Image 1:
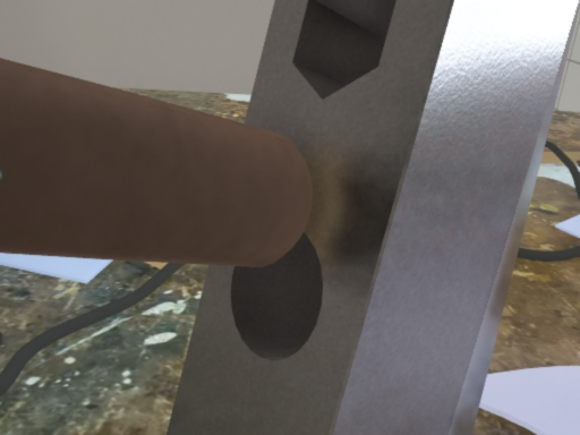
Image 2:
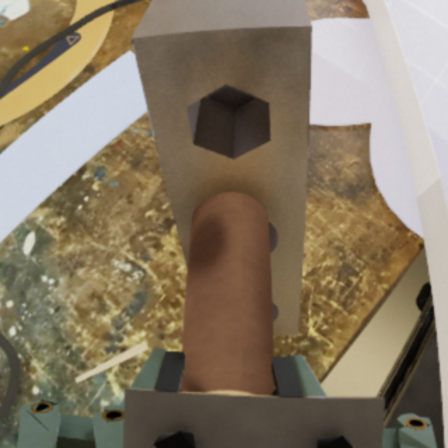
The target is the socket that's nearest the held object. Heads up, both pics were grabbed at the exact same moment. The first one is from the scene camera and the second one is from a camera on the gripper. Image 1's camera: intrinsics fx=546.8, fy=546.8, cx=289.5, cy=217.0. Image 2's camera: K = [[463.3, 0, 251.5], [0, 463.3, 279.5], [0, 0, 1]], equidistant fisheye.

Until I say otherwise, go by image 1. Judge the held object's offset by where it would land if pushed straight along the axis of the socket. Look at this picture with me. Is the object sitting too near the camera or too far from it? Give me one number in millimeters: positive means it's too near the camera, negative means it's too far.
+1 mm
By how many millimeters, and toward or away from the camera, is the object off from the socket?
1 mm toward the camera.
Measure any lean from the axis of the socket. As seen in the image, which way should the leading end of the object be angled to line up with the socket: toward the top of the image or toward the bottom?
bottom
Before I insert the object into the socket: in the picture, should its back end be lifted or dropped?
Lifted
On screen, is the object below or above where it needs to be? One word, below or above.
above
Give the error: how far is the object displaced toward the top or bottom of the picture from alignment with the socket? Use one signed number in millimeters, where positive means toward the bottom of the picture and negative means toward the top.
-23 mm
